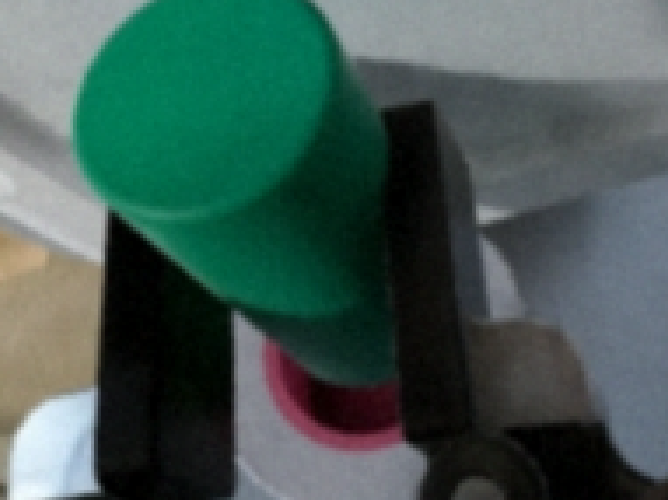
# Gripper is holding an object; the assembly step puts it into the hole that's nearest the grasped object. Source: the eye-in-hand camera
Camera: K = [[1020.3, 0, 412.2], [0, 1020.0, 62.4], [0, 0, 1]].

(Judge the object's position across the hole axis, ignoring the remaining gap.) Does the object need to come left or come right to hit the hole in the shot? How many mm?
Left, 5.8 mm
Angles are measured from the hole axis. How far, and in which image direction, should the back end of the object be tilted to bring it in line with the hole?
3° to the right
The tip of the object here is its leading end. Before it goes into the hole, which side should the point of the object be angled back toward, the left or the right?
It should be angled back toward the left.
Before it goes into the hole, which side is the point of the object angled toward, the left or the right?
It's angled toward the right.
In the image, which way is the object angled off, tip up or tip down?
Tip up
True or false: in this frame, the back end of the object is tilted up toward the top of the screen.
False
